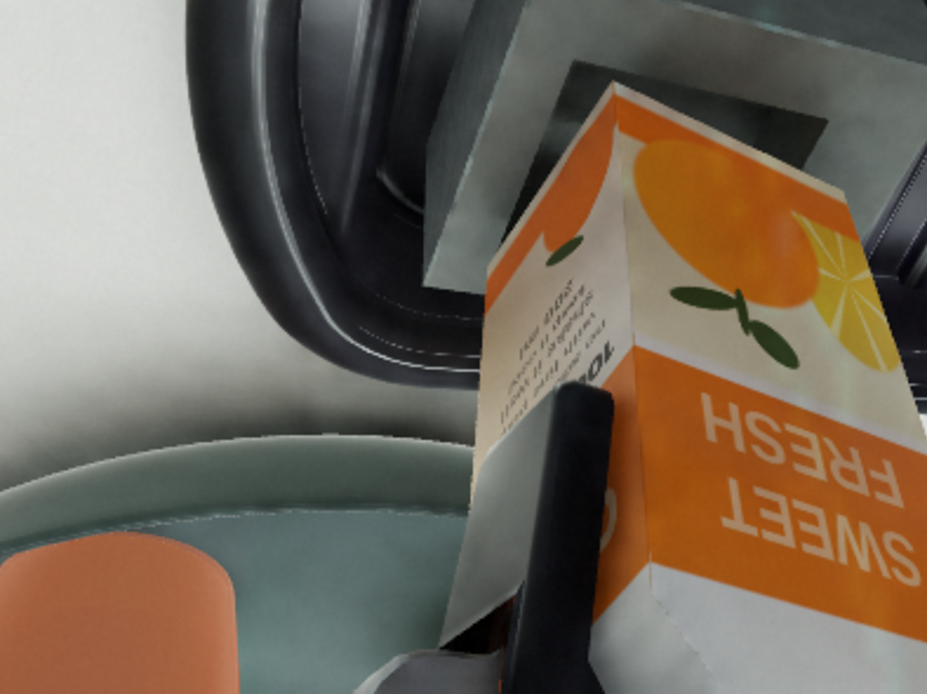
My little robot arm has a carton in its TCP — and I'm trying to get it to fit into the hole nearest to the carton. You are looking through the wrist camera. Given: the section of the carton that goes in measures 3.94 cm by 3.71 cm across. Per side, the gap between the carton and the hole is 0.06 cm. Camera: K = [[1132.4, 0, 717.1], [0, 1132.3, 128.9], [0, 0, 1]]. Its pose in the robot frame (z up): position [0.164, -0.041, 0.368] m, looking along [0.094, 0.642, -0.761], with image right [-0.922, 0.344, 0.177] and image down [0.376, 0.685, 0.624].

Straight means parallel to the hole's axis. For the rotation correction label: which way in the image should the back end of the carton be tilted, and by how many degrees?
Right, 3°
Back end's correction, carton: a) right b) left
a
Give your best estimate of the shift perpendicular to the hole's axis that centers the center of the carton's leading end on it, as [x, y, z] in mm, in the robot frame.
[-0.6, -0.4, 0.0]
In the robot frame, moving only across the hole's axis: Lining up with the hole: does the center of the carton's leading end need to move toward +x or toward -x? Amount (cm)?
-x, 0.06 cm
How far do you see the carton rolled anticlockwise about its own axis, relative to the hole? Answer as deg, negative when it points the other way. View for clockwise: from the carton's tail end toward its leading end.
-11
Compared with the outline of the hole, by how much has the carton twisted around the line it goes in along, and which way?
Clockwise, 11°.
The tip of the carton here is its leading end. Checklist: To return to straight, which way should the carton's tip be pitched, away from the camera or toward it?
The tip should be pitched 6° toward the camera.
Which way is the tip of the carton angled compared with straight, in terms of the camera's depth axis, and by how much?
Away from the camera, 6°
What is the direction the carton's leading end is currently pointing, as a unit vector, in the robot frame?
[-0.02, 0.11, -0.99]
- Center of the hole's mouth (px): [660, 188]
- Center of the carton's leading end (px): [665, 229]
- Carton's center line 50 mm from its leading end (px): [702, 513]
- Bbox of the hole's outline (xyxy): [494, 59, 831, 292]
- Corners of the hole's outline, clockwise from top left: [573, 59], [831, 119], [731, 292], [494, 254]
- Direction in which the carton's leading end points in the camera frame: [-0.12, -0.56, 0.82]
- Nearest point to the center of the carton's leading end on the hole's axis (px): [668, 225]
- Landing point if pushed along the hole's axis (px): [657, 191]
